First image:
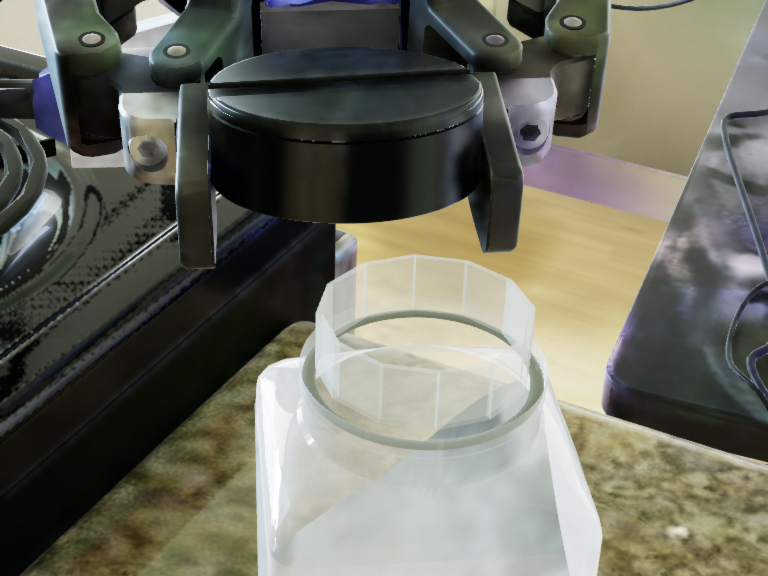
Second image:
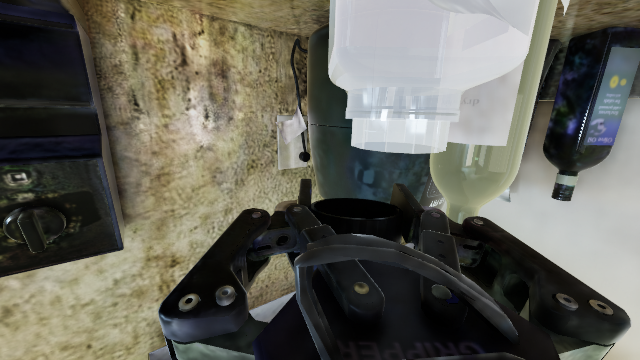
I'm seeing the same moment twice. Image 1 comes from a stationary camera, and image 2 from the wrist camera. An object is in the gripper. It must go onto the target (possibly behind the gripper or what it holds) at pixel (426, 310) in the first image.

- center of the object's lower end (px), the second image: (355, 206)
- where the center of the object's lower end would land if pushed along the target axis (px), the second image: (359, 144)
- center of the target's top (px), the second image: (396, 146)

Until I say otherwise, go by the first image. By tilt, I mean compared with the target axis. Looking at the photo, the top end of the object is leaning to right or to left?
left

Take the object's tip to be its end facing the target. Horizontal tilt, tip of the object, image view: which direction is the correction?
Left

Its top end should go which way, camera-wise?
Toward the camera.

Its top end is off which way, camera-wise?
Away from the camera.
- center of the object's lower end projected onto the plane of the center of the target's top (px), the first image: (343, 327)

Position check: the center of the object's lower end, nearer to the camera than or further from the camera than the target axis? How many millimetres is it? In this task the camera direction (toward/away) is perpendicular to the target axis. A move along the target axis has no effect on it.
nearer, 8.0 mm
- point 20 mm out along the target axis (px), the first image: (430, 232)
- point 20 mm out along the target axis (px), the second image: (392, 181)
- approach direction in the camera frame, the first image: [-0.03, 0.85, 0.53]
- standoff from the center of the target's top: 37.5 mm
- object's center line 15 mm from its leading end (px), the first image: (345, 103)
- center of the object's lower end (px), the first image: (346, 174)
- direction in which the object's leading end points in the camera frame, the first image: [0.00, 0.91, 0.41]
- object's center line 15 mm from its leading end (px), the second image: (354, 230)

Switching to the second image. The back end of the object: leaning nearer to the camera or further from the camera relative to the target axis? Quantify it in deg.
nearer, 7.4°

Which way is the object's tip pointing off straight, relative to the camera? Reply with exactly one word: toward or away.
away
